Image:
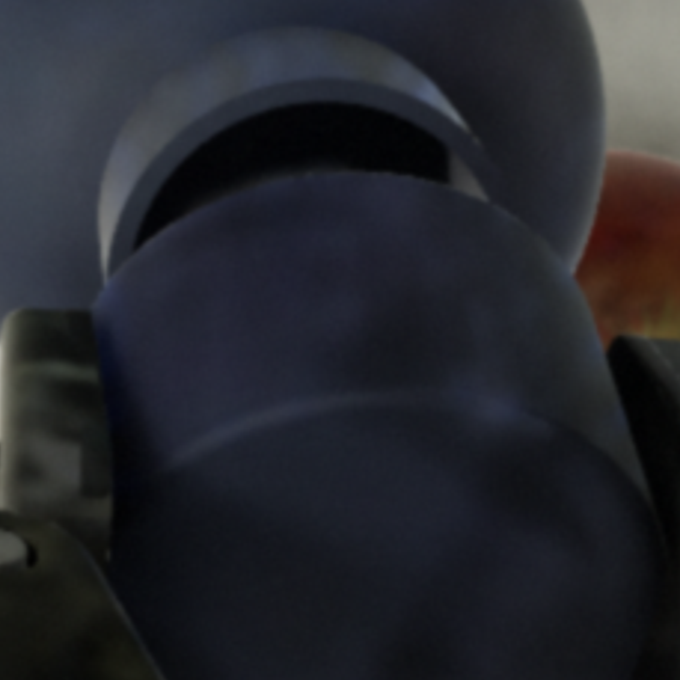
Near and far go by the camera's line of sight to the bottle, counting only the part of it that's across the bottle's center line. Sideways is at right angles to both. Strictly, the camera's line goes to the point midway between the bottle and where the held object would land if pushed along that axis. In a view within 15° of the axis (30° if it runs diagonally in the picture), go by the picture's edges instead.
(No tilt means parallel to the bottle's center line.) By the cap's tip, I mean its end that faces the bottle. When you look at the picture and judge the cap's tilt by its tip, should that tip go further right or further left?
The tip should go further left.
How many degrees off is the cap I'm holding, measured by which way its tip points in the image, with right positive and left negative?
6.9°
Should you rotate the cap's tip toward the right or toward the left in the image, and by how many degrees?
Toward the left, 6.9°
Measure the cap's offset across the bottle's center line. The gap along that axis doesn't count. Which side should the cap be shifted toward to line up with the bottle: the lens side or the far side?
the lens side
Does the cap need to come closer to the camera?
Yes.
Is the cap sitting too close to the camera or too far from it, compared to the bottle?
Too far
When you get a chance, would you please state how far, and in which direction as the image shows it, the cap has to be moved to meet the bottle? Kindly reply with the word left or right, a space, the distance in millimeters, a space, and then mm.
right 1.9 mm
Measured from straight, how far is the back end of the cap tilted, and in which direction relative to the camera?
16.3°, away from the camera
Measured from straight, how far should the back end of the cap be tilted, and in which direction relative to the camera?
16.3°, toward the camera
